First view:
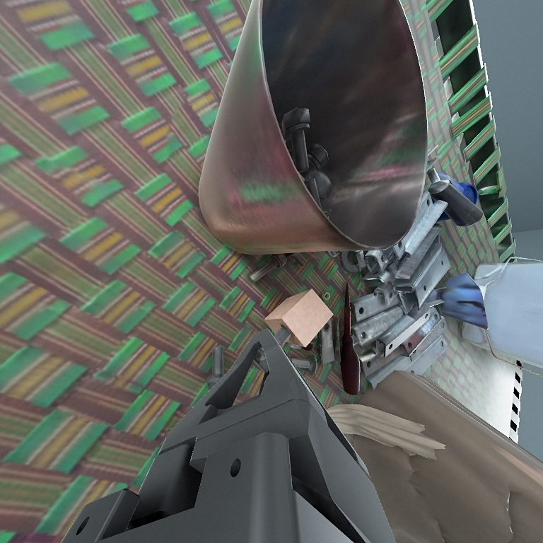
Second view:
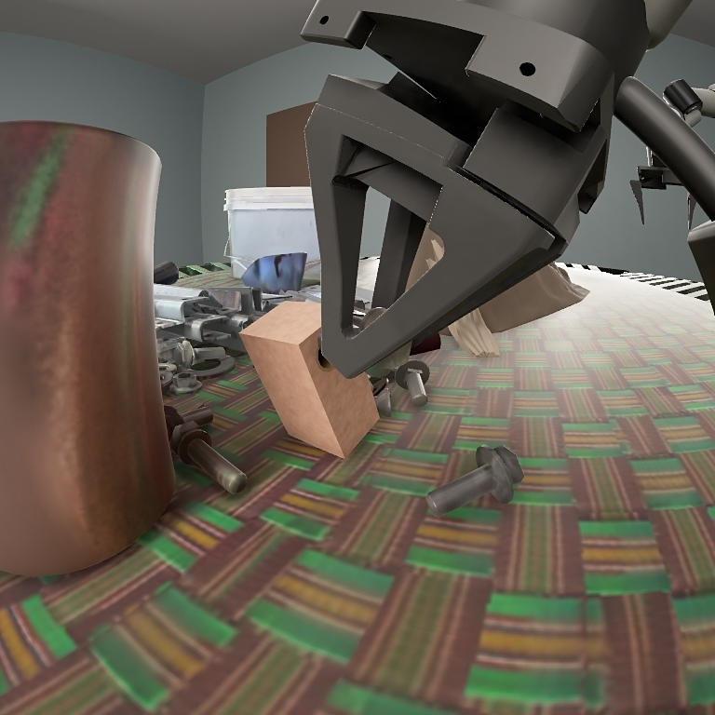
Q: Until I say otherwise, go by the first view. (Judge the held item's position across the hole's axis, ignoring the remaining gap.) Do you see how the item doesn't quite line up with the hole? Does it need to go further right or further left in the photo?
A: It needs to go further left.
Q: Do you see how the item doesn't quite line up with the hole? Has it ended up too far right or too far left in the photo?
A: It's ended up too far right.
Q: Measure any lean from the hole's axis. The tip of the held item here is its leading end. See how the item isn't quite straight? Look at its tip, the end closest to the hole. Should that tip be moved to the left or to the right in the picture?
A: Right
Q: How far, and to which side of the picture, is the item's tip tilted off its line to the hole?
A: 3° to the left
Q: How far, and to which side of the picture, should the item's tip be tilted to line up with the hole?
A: 3° to the right
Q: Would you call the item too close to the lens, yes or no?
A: Yes
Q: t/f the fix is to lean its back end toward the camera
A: false
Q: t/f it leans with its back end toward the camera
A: true
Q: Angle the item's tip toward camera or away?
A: toward
